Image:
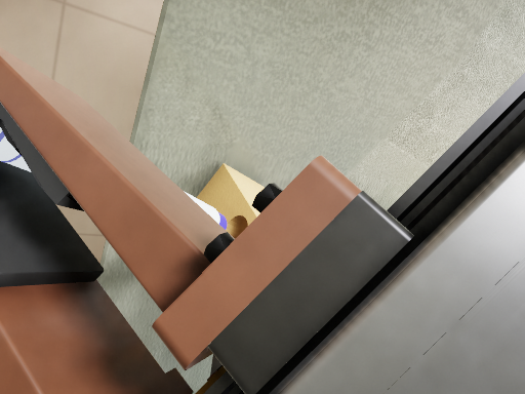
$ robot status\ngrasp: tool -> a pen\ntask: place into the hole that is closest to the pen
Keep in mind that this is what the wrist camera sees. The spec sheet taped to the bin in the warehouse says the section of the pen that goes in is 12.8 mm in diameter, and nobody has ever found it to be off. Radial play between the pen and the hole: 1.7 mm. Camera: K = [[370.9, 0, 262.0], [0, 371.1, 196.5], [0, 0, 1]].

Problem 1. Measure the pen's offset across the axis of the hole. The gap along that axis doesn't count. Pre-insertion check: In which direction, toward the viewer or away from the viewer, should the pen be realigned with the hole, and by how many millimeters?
Toward the viewer, 2.1 mm
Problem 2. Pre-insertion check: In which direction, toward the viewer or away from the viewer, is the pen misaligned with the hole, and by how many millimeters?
Away from the viewer, 2.1 mm
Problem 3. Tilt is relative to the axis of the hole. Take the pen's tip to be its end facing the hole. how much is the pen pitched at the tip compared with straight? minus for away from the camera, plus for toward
-24°
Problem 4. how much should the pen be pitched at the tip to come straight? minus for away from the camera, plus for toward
+24°
